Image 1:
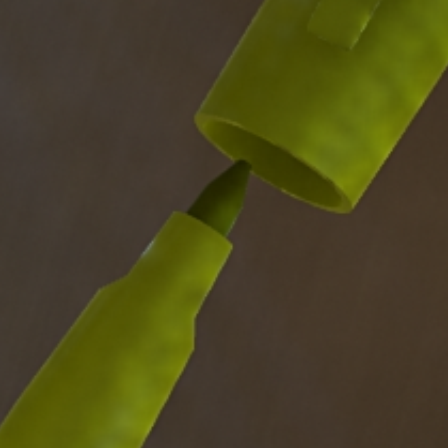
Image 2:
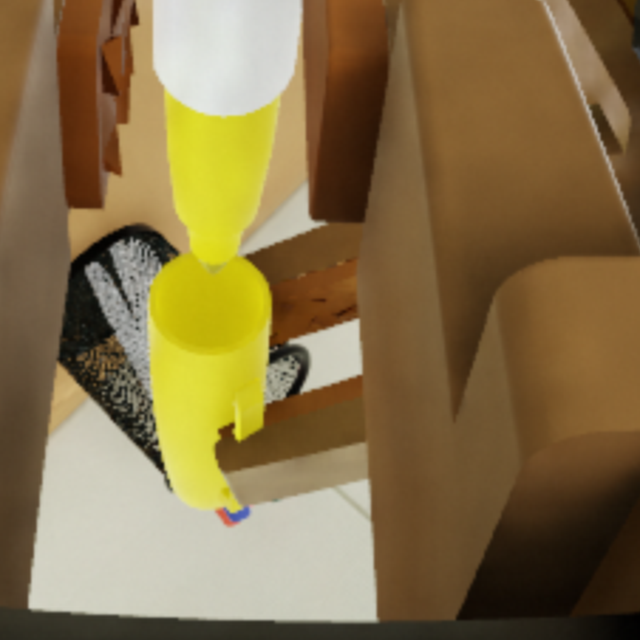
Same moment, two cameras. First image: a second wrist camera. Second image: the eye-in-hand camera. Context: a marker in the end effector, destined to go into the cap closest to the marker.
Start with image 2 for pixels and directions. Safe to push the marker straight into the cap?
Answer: No. Move the marker 4 mm to the near side. Then guide it straight in.
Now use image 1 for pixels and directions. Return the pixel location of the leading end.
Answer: x=245, y=162
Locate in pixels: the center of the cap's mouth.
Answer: x=272, y=164
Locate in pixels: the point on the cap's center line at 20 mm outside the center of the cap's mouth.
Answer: x=124, y=397
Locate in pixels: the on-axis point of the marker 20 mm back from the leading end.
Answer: x=103, y=387
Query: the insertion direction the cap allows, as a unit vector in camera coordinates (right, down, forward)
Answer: [0.53, -0.85, -0.01]
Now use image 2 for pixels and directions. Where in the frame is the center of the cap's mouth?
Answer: x=209, y=301
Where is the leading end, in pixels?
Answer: x=213, y=270
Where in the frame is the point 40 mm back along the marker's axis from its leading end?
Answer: x=225, y=33
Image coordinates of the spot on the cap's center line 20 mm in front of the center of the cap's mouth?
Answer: x=212, y=197
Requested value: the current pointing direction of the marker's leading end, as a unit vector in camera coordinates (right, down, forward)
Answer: [-0.08, 0.63, 0.78]
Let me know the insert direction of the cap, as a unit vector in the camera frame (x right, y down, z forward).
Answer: [-0.06, 0.65, 0.76]
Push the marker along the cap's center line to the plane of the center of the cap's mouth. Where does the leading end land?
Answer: x=213, y=271
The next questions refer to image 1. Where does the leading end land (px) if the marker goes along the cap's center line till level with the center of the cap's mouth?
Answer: x=247, y=160
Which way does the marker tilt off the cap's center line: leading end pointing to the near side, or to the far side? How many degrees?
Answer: Far side, 2 degrees
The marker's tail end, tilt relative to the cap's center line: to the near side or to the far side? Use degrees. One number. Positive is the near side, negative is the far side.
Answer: 2
